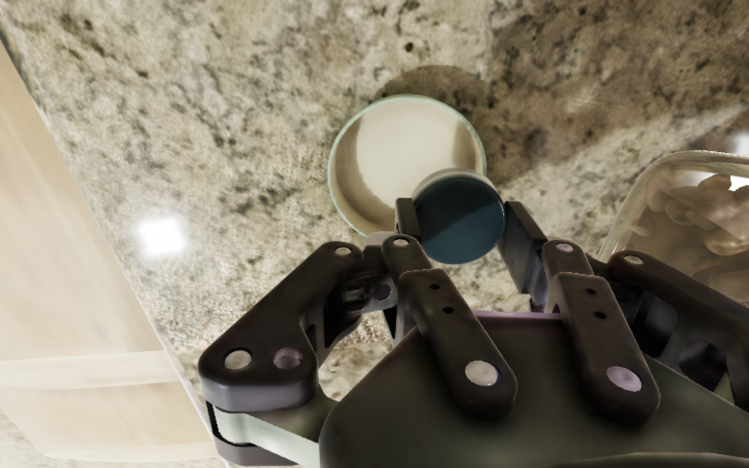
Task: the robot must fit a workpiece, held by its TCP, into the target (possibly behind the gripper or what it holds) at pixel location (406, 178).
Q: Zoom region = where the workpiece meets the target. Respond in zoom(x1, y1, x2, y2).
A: zoom(280, 0, 670, 390)
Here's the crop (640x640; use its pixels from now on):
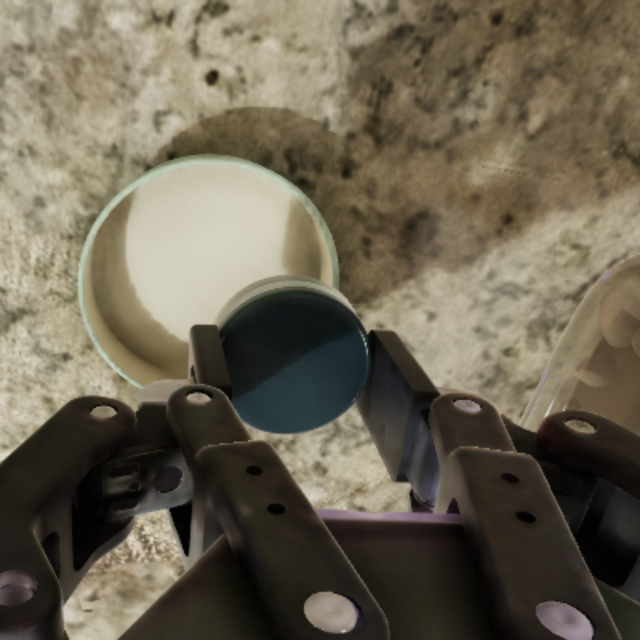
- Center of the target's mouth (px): (207, 293)
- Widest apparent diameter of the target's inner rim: 251 px
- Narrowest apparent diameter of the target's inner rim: 234 px
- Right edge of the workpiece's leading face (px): (360, 329)
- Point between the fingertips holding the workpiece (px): (284, 360)
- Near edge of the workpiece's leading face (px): (268, 276)
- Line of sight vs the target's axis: 21°
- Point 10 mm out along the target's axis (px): (208, 306)
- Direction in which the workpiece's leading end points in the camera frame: [0.05, -0.47, 0.88]
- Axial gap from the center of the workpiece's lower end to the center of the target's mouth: 15 mm
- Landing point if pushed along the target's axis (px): (275, 323)
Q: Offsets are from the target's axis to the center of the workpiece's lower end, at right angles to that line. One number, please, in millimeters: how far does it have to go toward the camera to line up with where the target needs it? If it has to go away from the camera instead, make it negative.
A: +14 mm
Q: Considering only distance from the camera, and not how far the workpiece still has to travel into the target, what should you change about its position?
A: Move it closer to the camera
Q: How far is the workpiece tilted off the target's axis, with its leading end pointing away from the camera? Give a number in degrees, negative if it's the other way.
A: +1
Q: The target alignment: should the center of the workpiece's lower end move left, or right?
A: Left
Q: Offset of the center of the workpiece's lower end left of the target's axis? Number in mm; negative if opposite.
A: -17
